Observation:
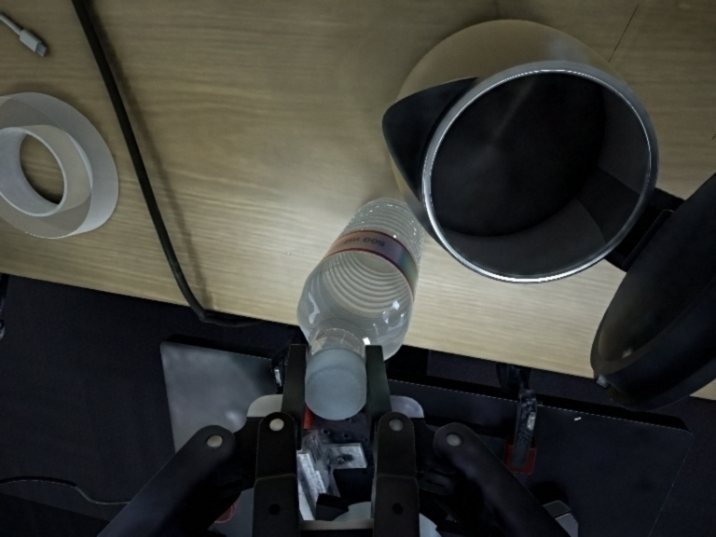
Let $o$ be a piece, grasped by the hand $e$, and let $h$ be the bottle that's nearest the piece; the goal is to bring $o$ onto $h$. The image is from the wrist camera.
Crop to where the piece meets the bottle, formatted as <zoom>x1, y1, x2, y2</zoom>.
<zoom>290, 310, 420, 440</zoom>
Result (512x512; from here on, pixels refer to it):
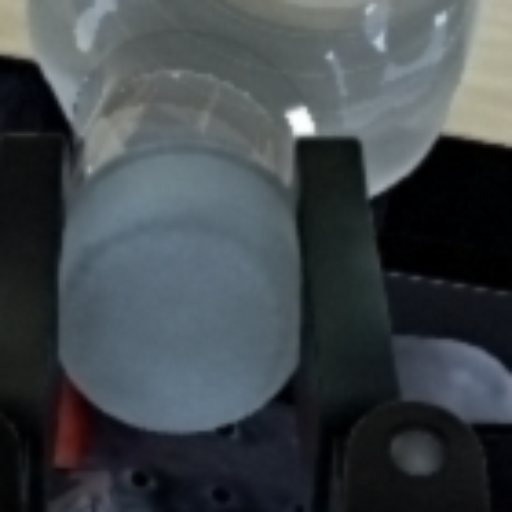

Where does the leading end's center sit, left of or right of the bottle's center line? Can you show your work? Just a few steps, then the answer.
Leading end at [181, 262], bottle at [171, 200]
Gap along the axis ≈ 10.3 mm
Pushed straight on, it lands at [202, 206]
Its miss has a component of 31.0 px right
Scale that way ≈ 8.78 px/mm
Offset = 31.0 / 8.78 = 3.5 mm
Final answer: right

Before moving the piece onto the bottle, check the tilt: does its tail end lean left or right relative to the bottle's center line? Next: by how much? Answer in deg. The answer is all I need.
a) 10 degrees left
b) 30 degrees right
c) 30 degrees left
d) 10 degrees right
d

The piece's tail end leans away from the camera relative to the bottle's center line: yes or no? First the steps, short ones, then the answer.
Leading end at [181, 262]
10 mm back along its center line: [181, 310]
If it were straight, that would be at [158, 323]
The difference has a component of 17.6 px towards the camera
At about 7.64 px/mm, that's 17.6 / 7.64 = 2.3 mm
Its tail end leans asin(2.3 / 10) = 13° that way, so its leading end points away from the camera
Final answer: no

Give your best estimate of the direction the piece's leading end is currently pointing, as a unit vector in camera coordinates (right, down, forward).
[-0.05, -0.24, 0.97]

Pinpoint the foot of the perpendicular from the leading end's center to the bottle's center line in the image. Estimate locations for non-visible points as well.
[148, 256]
